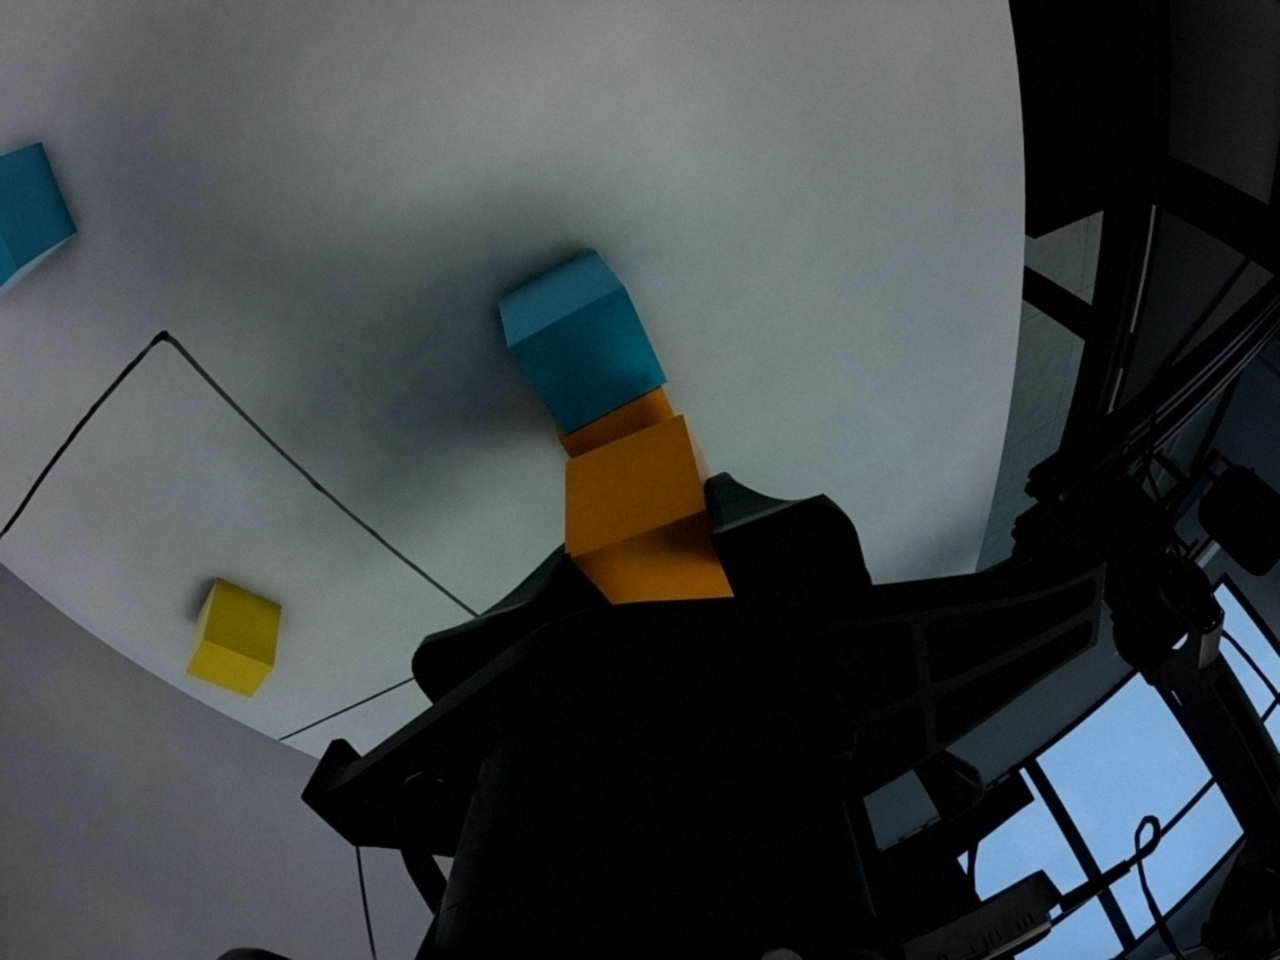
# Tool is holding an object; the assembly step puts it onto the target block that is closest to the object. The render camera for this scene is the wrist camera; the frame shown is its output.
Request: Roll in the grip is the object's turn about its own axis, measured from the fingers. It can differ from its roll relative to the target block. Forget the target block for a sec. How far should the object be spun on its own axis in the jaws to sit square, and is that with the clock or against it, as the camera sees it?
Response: 2 degrees with the clock

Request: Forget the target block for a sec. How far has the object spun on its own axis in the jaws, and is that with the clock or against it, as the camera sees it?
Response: 2 degrees against the clock

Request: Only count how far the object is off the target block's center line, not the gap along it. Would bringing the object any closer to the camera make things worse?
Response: Yes

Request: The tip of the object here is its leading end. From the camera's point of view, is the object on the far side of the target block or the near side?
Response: The near side

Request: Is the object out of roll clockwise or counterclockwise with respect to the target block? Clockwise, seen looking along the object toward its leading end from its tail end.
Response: counterclockwise

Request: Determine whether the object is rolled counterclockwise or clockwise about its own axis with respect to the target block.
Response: counterclockwise

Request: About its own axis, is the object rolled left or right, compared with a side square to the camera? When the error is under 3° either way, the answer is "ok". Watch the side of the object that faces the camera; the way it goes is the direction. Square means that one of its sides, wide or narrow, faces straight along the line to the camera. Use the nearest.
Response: left

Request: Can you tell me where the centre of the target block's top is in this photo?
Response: [631, 451]

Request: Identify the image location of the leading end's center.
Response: [648, 479]

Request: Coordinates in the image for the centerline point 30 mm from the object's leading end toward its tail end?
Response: [658, 549]

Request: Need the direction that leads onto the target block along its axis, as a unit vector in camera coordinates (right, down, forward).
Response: [-0.29, -0.63, 0.72]

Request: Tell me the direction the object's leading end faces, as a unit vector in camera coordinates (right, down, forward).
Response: [-0.09, -0.68, 0.73]

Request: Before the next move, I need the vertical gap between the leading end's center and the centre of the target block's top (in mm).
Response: 23.6 mm

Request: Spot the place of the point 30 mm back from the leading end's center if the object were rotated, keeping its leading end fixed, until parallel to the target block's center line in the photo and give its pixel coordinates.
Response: [679, 544]

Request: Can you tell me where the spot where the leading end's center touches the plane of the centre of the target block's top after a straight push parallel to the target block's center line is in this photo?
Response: [628, 437]
